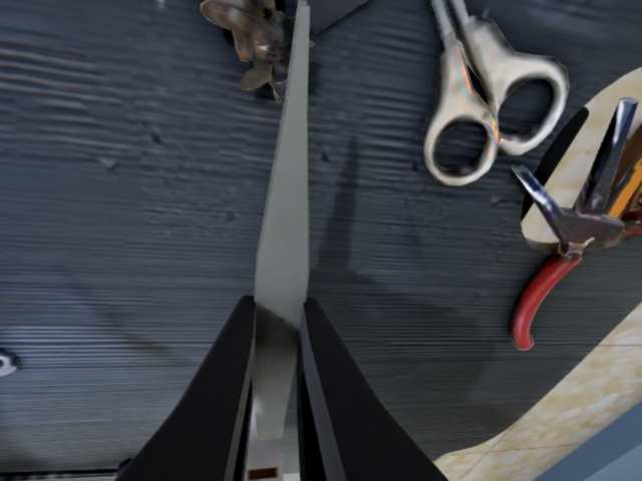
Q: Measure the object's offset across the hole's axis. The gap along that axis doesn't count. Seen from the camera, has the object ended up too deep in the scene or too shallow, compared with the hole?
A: Too shallow
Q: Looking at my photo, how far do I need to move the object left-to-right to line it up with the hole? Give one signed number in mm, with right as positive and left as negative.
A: -0.7 mm
